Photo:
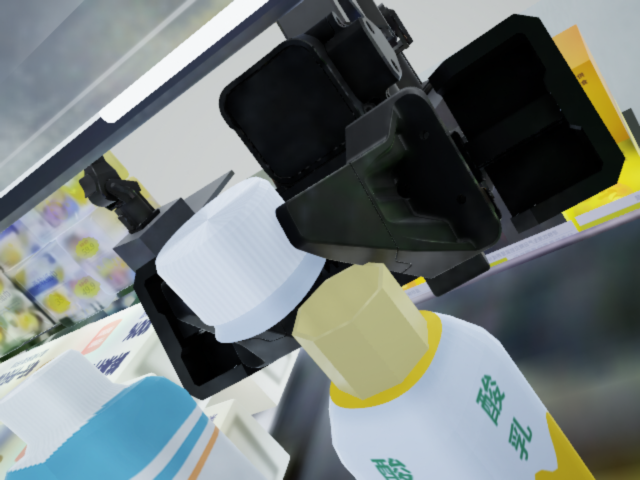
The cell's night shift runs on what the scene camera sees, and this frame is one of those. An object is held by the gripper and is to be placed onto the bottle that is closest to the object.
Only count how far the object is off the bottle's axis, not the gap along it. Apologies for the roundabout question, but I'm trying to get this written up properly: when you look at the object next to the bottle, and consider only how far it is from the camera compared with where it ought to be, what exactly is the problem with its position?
It's too far from the camera

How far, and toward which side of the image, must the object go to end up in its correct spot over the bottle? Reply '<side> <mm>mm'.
right 12.7mm

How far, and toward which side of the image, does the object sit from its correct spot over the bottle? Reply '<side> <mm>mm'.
left 12.7mm
